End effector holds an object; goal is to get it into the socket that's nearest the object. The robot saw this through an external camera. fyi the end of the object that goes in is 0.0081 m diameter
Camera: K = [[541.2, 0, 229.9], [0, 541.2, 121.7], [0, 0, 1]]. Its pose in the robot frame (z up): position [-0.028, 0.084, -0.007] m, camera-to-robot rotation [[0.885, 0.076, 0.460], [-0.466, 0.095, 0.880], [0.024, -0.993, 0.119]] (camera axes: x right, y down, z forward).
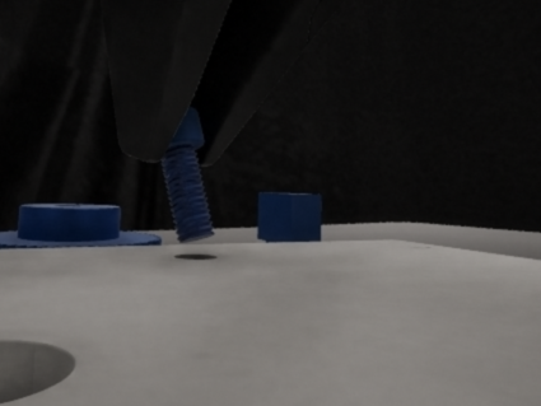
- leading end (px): x=196, y=238
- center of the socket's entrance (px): x=195, y=256
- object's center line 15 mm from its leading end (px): x=182, y=171
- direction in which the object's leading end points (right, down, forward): [0.23, 0.93, -0.29]
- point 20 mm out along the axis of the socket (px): x=198, y=161
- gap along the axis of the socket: 4 mm
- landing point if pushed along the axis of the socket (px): x=196, y=256
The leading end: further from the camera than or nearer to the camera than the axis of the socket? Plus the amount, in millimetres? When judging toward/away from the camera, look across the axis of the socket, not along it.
0 mm
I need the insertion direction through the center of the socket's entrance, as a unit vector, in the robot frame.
[0.00, 0.00, -1.00]
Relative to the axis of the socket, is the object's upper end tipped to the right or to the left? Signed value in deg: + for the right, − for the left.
-14
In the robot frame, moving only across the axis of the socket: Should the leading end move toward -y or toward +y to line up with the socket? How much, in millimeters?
0 mm
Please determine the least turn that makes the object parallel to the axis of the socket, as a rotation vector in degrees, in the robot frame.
[16, 8, 0]
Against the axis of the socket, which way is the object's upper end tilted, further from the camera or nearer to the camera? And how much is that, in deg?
11° further
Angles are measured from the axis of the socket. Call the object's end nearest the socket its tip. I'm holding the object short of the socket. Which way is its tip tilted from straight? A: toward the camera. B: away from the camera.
A
